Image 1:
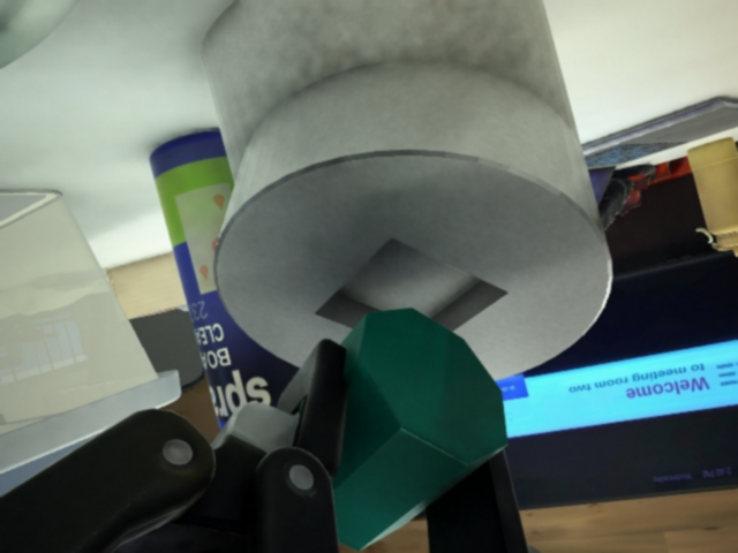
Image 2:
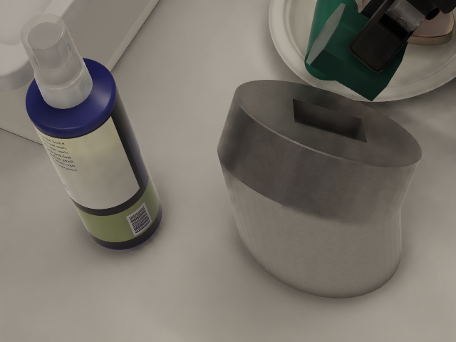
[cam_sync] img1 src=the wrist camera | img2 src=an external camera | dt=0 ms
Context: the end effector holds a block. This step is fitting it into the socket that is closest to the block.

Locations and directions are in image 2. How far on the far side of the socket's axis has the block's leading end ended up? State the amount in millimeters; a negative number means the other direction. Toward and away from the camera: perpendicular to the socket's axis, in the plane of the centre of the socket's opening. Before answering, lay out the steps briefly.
Image 2: leading end at [338, 81], socket at [329, 120]
Image 1: leading end at [391, 370], socket at [407, 303]
Let g be the gap along the axis, d the offset away from image 2's camera, and s the offset to the right in image 2
s ≈ -2.2 mm
In image 2 it looks 21.8 mm out along the axis: 0.95 g + 0.31 d = 21.8
In image 1 it looks -3.6 mm across the axis (right is positive): -0.72 d + 0.69 s = -3.6
Solving: g = 22.0 mm, d = 2.9 mm
So: 2.9
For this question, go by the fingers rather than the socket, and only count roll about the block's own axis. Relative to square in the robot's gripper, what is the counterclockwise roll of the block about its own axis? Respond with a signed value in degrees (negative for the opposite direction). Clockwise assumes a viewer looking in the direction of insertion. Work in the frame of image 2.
1
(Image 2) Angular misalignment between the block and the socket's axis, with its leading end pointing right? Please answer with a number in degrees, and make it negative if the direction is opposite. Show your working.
Leading end at [338, 81]
10 mm back along its center line: [347, 66]
If it were straight, that would be at [344, 65]
The difference has a component of 3.6 px right
At about 1.81 px/mm, that's 3.6 / 1.81 = 2.0 mm
Its tail end leans asin(2.0 / 10) = 12° that way, so its leading end points left
So: -12
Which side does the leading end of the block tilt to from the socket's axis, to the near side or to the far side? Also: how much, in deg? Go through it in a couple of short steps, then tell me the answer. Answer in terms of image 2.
If it were straight, the block would be seen about 74° from end-on
It's seen about 89° from end-on
Its tail end leans 89 - 74 = 15° to the far side, so its leading end points to the near side
So: near side, 15°
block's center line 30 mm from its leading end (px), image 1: [380, 464]
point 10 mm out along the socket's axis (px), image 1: [406, 333]
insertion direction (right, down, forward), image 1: [0.06, -0.79, 0.62]
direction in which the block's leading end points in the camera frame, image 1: [0.11, -0.55, 0.83]
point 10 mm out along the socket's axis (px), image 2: [334, 104]
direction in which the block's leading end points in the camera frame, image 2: [-0.51, 0.85, 0.14]
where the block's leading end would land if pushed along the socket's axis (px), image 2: [325, 117]
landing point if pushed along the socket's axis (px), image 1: [394, 302]
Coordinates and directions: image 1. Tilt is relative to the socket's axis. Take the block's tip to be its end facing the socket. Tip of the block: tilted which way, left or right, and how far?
3° to the right
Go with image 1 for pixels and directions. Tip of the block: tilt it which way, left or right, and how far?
3° to the left
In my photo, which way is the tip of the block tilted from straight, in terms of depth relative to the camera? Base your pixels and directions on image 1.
Away from the camera
